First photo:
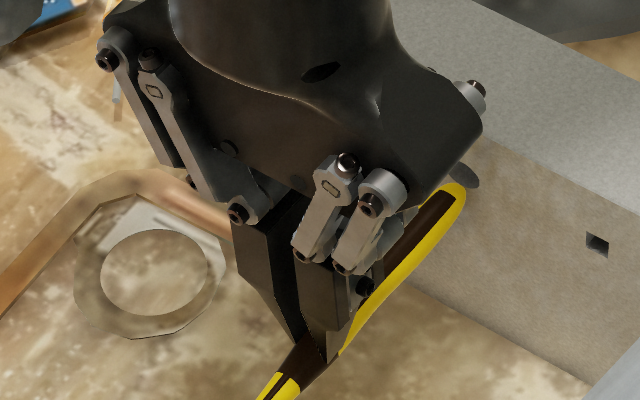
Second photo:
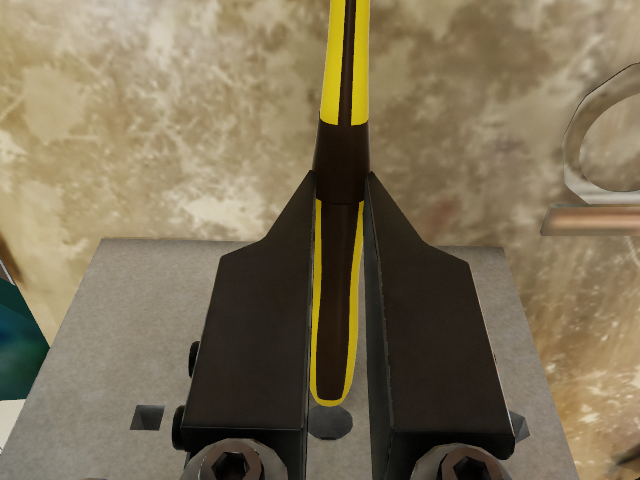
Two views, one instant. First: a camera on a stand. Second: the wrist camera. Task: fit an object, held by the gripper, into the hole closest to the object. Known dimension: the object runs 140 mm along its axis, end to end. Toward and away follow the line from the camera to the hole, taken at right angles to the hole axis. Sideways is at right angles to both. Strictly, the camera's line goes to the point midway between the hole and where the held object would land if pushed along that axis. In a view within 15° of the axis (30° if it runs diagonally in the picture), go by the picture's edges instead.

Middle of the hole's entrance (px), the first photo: (461,173)
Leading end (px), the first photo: (459,187)
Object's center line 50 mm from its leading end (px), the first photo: (354,306)
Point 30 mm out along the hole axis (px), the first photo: (399,244)
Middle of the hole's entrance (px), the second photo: (328,421)
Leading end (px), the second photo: (328,402)
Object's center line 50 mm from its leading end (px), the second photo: (336,250)
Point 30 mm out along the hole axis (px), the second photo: (331,341)
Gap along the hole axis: 1 mm
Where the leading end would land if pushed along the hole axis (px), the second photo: (328,404)
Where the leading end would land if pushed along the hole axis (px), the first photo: (461,184)
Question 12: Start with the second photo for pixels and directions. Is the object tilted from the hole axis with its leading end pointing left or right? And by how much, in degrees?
Left, 1°
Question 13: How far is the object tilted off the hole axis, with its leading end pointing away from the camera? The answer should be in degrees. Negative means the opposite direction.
-1
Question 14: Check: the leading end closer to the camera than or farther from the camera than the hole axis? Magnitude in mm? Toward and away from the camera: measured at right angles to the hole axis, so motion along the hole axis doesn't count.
Farther, 5 mm
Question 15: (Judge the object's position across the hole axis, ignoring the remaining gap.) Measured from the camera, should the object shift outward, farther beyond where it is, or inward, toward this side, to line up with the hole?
Inward
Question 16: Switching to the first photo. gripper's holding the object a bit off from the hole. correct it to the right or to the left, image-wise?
to the left
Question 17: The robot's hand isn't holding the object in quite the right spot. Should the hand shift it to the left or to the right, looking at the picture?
It should shift it to the left.
